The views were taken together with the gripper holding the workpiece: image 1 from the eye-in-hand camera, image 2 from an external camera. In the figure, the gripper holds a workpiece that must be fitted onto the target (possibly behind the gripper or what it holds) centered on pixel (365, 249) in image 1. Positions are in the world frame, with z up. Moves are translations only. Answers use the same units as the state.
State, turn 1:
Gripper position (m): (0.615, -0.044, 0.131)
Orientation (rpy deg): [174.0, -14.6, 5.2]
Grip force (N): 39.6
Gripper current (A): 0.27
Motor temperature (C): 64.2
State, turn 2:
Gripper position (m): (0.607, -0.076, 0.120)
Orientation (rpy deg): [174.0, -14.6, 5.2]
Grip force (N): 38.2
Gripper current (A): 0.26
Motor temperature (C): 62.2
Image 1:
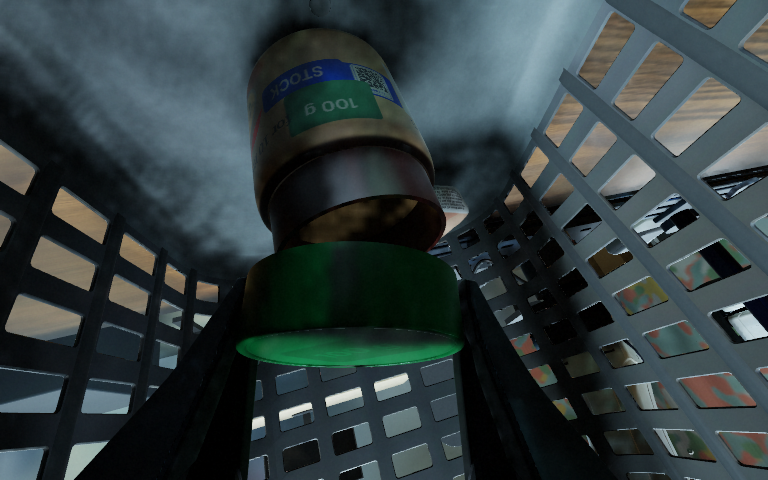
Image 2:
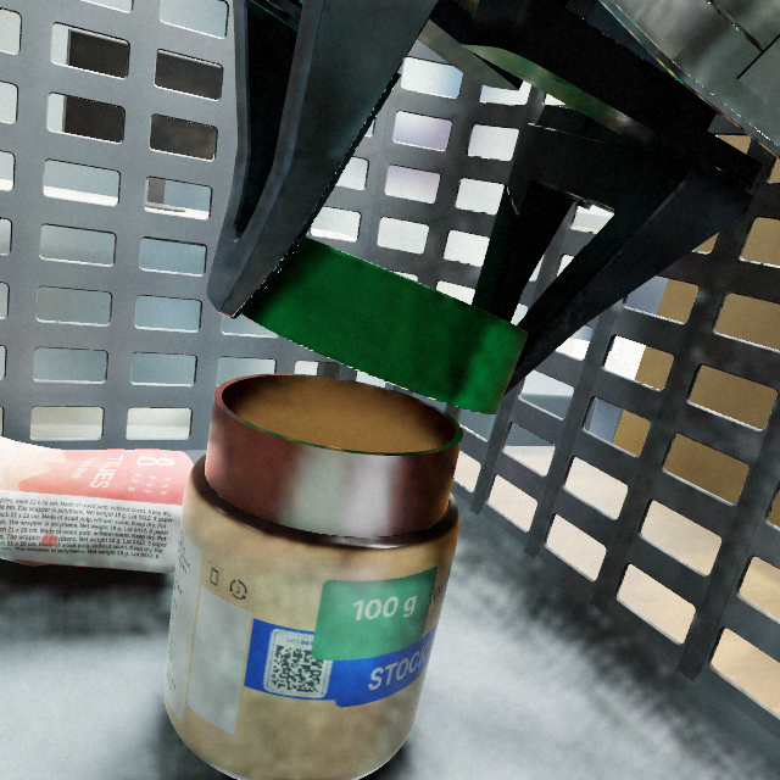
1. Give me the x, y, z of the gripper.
(0.607, -0.076, 0.120)
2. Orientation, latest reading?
[174.0, -14.6, 5.2]
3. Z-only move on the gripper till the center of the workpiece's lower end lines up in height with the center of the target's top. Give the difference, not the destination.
(0.000, 0.000, -0.012)
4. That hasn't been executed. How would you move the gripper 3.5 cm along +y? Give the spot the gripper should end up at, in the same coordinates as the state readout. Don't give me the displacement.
(0.607, -0.041, 0.120)
